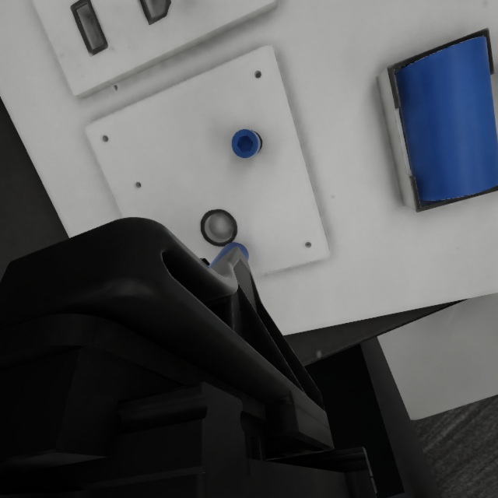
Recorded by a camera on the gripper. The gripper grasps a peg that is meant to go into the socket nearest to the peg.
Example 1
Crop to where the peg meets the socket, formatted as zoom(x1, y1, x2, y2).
zoom(150, 160, 290, 300)
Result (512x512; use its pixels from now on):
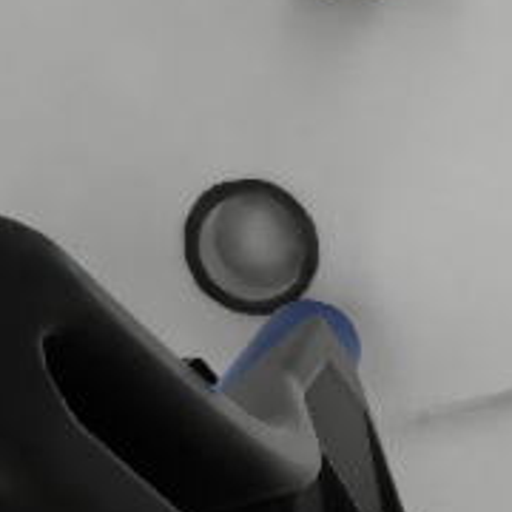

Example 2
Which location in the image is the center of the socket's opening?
(251, 248)

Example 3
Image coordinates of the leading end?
(310, 348)

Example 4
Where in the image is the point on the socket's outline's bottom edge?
(252, 301)

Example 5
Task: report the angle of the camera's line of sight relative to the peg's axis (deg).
21°

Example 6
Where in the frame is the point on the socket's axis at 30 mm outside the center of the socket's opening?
(193, 301)

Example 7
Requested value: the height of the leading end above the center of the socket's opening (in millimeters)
5 mm

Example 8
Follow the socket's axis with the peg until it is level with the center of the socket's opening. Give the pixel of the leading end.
(317, 338)

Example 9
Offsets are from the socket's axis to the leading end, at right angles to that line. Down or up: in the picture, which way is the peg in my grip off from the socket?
down

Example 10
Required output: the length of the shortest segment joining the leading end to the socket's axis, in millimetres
18 mm
